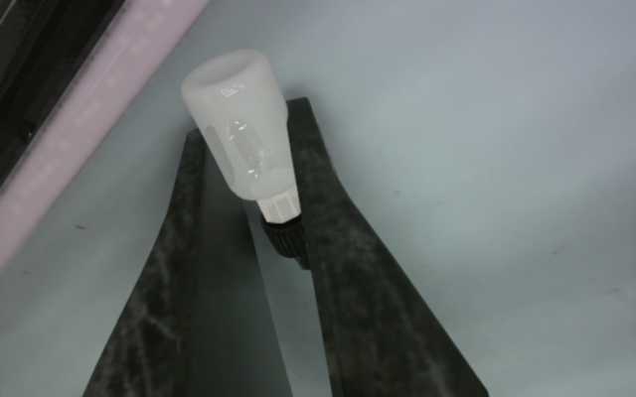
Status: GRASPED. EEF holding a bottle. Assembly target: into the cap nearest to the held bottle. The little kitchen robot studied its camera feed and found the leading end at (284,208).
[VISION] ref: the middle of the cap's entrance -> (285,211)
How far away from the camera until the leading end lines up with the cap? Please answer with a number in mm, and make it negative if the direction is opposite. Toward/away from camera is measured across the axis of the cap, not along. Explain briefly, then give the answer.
Leading end at (284,208), cap at (285,211)
Gap along the axis ≈ 6.6 mm
Pushed straight in, it lands at (292,224)
Its miss has a component of 14.6 px toward the camera
Scale that way ≈ 2.32 px/mm
Offset = 14.6 / 2.32 = 6.3 mm
=> +6.3
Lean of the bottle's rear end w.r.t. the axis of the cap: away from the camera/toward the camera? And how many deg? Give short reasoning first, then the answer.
If it were straight, the bottle would be seen about 50° from end-on
It's seen about 54° from end-on
Its rear end leans 54 - 50 = 4° away from the camera, so its leading end points toward the camera
=> Away, 4°
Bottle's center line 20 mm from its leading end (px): (256,147)
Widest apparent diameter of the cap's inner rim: 48 px
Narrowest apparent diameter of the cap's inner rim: 31 px
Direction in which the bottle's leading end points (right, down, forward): [0.29, 0.75, 0.59]
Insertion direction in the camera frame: [0.28, 0.71, 0.64]
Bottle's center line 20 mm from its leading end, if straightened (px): (256,150)
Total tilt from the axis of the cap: 4°
